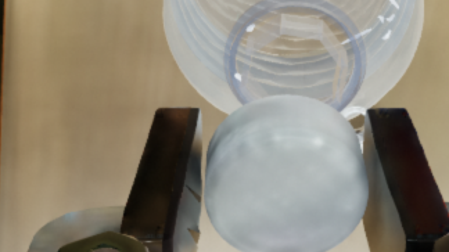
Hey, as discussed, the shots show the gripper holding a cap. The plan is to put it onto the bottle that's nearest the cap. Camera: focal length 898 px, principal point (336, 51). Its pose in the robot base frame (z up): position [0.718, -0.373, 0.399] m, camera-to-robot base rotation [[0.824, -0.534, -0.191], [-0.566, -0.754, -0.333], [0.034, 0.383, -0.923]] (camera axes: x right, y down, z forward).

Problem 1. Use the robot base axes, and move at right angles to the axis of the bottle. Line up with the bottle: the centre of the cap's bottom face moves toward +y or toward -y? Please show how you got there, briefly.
Move to the right ≈ 1.1 mm, along [0.80, -0.61, 0.00]
Move away from the viewer ≈ -2.4 mm, along [-0.61, -0.80, 0.00]
y: 1.1 × -0.61 + -2.4 × -0.8 = 1.2 mm
=> +y

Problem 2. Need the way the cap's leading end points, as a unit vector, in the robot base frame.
[0.04, 0.14, -0.99]

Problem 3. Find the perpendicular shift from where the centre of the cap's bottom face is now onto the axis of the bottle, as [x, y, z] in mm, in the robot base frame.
[2.3, 1.2, 0.0]

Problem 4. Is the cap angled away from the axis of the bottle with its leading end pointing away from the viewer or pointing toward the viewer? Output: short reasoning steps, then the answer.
If it were straight, the cap would be seen about 30° from end-on
It's seen about 37° from end-on
Its tail end leans 37 - 30 = 7° away from the viewer, so its leading end points toward the viewer
=> toward

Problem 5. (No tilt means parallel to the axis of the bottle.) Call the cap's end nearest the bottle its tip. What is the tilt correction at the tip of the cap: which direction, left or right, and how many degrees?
Right, 3°

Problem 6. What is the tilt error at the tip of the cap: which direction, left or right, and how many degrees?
Left, 3°

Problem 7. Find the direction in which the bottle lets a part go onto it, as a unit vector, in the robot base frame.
[0.00, 0.00, -1.00]

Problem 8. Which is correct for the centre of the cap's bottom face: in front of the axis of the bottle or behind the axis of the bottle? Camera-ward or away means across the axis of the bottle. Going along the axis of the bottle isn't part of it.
behind

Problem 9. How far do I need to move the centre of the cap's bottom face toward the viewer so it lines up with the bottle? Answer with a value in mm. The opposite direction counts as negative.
2.4

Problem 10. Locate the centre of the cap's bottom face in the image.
(284, 161)

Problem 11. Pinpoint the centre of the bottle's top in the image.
(293, 78)

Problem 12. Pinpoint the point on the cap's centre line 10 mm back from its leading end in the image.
(286, 200)

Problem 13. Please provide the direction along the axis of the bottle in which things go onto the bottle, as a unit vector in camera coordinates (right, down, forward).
[-0.03, -0.38, 0.92]

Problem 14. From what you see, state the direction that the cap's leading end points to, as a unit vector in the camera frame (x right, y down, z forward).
[-0.07, -0.50, 0.86]

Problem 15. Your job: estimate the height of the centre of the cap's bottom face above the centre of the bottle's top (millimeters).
28.8

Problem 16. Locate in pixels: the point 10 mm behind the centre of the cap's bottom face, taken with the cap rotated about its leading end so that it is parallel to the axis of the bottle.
(283, 193)

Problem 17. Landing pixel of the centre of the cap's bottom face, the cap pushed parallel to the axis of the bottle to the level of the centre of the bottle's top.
(287, 89)
